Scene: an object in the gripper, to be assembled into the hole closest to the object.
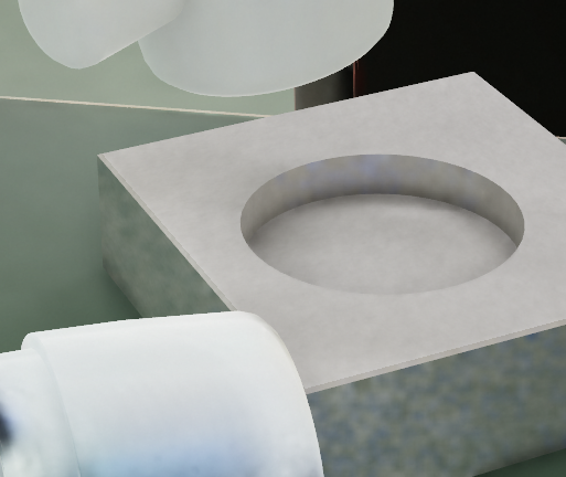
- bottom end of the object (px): (271, 43)
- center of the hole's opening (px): (381, 220)
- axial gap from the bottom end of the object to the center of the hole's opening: 31.8 mm
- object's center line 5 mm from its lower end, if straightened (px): (271, 22)
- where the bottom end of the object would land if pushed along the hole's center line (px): (272, 174)

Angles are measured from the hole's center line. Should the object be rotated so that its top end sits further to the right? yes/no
yes

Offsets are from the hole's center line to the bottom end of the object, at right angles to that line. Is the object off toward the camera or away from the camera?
away from the camera
